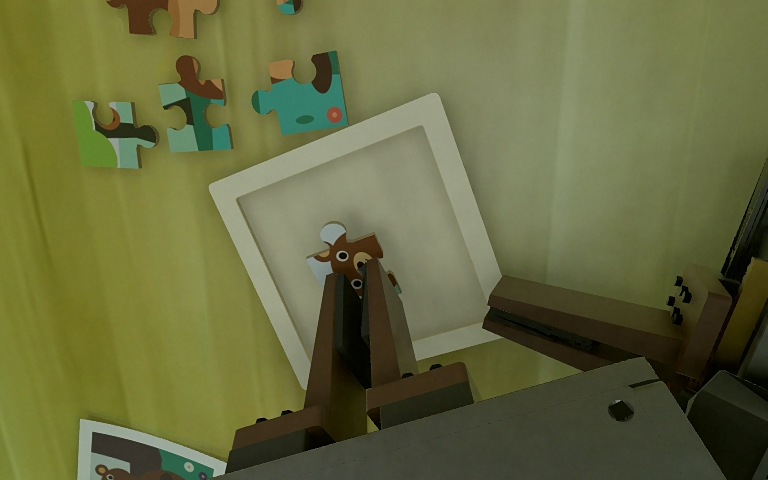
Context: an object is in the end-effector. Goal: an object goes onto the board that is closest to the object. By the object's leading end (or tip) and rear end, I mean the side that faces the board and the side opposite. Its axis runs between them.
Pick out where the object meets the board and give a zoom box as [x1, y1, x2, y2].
[190, 0, 620, 430]
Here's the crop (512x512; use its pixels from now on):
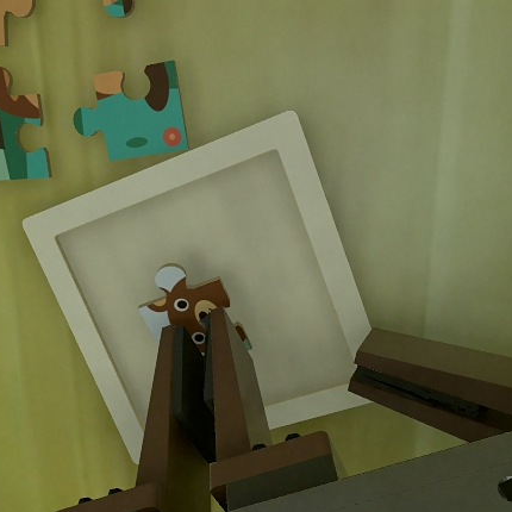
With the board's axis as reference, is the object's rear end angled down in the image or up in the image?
Down
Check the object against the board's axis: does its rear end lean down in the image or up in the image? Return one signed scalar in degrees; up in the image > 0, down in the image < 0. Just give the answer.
-11.8
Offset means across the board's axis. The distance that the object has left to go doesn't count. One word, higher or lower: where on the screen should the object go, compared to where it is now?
higher
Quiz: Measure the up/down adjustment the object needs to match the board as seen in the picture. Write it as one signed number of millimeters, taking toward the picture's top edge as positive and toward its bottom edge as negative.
+0.9 mm
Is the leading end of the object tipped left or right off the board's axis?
Left
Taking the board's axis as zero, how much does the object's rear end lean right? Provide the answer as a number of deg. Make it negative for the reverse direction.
8.9
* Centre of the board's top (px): [206, 305]
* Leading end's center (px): [196, 325]
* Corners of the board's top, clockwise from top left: [56, 234], [277, 147], [360, 377], [148, 436]
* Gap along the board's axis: 19.4 mm
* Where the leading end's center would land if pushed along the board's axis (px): [207, 307]
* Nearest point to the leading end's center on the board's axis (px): [195, 323]
